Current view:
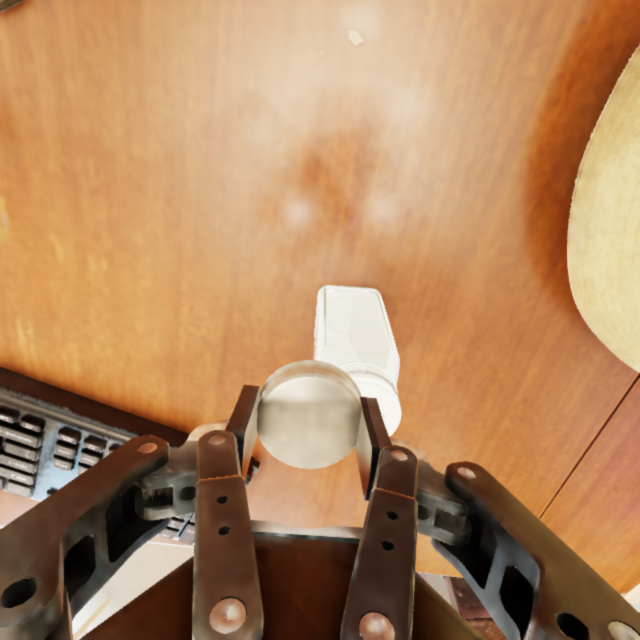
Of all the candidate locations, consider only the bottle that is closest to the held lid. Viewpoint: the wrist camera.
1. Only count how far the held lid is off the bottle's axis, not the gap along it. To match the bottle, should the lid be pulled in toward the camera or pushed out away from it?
Pushed out
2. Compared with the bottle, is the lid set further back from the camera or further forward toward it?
Further forward
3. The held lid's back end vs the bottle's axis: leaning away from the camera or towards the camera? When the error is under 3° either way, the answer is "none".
Towards
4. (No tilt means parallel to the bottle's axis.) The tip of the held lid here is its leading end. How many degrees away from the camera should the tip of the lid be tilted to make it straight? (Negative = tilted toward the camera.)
-12°
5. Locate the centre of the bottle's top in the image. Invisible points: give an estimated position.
(358, 417)
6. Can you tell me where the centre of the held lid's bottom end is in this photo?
(310, 408)
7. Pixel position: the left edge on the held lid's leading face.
(257, 410)
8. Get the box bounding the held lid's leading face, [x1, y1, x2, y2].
[257, 359, 363, 454]
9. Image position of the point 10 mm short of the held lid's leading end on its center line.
(309, 421)
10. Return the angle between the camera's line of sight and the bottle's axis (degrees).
43
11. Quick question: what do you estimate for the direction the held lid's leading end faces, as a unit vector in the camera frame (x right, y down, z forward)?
[0.00, -0.28, 0.96]
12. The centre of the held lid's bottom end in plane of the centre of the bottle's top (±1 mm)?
No
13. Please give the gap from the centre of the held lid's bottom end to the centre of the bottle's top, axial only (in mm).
10.7
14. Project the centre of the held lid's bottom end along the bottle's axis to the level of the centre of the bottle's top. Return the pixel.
(311, 392)
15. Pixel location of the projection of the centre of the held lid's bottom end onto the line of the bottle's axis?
(360, 434)
